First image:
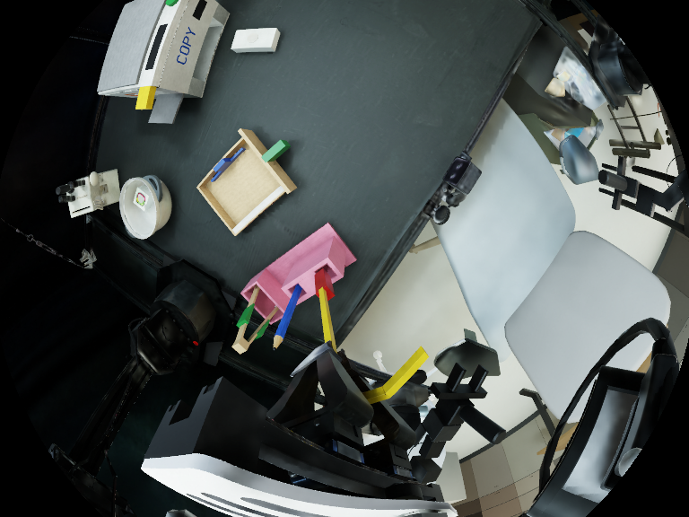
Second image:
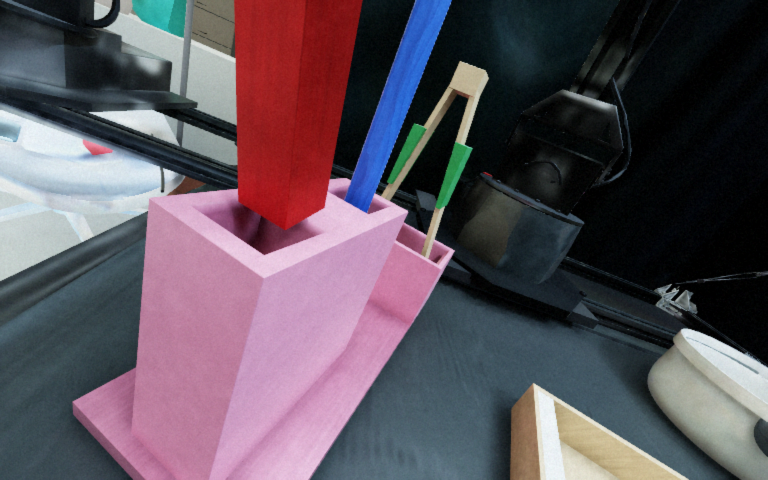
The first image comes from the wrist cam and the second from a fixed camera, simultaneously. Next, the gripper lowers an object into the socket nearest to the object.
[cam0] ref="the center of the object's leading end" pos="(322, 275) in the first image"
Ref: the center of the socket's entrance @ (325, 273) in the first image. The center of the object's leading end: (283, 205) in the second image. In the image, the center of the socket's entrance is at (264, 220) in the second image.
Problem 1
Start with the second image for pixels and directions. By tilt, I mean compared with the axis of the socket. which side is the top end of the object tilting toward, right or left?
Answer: left
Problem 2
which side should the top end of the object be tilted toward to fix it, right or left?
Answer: right
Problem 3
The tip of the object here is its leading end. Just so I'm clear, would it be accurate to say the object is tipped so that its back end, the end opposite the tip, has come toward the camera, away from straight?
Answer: Yes
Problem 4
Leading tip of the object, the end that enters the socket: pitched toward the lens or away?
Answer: Away
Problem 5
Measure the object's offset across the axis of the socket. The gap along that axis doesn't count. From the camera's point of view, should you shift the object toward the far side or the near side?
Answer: The near side
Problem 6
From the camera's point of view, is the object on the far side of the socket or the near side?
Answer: The far side
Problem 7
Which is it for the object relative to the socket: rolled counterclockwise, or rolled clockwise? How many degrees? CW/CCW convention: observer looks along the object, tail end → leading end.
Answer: Counterclockwise, 1°
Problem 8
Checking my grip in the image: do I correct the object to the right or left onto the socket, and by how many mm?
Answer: Left, 3.4 mm
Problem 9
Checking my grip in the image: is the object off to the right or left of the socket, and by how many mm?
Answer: Right, 3.4 mm
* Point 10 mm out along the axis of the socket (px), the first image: (324, 277)
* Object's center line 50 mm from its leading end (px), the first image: (324, 291)
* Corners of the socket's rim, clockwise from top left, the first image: (313, 271), (327, 263), (337, 275), (324, 283)
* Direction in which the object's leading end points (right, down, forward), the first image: [-0.14, -0.28, 0.95]
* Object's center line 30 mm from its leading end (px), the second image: (294, 78)
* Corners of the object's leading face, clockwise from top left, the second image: (237, 202), (282, 184), (325, 208), (284, 231)
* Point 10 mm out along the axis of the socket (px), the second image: (273, 183)
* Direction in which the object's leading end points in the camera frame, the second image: [-0.27, 0.76, 0.59]
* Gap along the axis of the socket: 0.0046 m
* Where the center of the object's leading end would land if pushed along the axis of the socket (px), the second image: (279, 221)
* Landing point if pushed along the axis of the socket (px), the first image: (322, 274)
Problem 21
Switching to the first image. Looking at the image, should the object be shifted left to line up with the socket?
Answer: No
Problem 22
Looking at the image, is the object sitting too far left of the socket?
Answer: Yes
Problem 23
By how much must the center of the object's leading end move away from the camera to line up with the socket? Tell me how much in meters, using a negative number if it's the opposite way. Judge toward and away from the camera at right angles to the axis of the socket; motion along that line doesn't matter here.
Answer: -0.0014
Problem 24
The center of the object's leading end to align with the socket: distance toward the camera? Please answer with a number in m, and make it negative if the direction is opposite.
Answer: 0.0014
